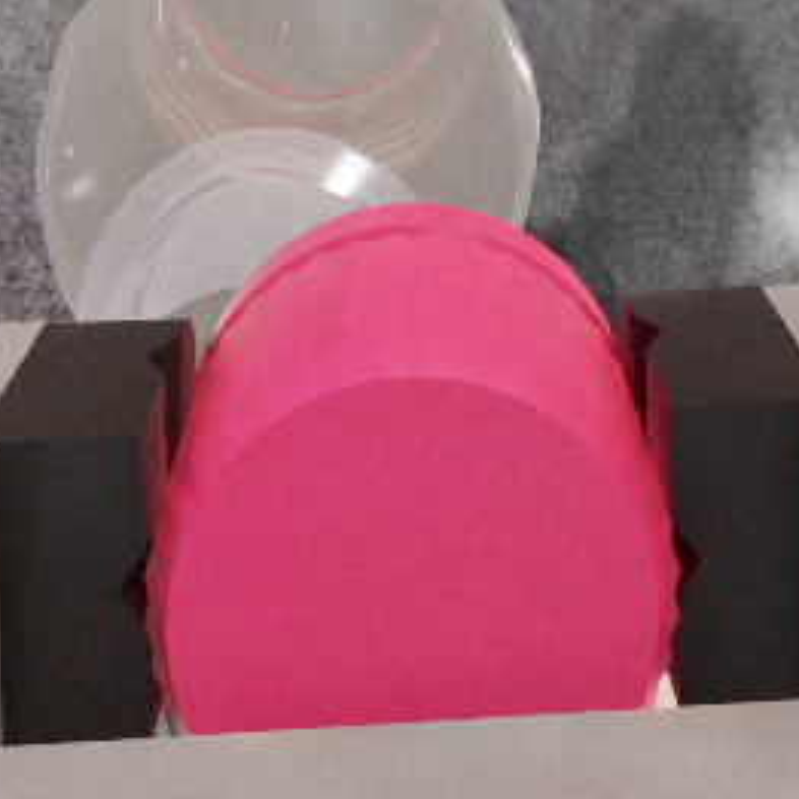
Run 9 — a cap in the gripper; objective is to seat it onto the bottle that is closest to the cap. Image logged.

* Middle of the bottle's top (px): (251, 432)
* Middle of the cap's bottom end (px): (411, 421)
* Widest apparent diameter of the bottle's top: 355 px
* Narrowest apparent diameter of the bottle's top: 335 px
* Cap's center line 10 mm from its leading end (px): (412, 513)
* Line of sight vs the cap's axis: 29.7°
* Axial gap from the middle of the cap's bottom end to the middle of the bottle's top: 4.6 mm
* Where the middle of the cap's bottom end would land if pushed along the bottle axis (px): (408, 386)
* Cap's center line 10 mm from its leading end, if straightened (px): (420, 512)
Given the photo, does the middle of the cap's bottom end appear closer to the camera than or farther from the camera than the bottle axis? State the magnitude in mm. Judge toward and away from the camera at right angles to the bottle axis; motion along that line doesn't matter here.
3.2 mm closer
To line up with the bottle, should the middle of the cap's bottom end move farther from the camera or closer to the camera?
Farther
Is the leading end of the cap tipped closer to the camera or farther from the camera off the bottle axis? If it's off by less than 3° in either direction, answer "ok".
ok
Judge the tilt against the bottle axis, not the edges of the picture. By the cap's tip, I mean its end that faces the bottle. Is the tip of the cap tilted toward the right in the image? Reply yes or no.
yes
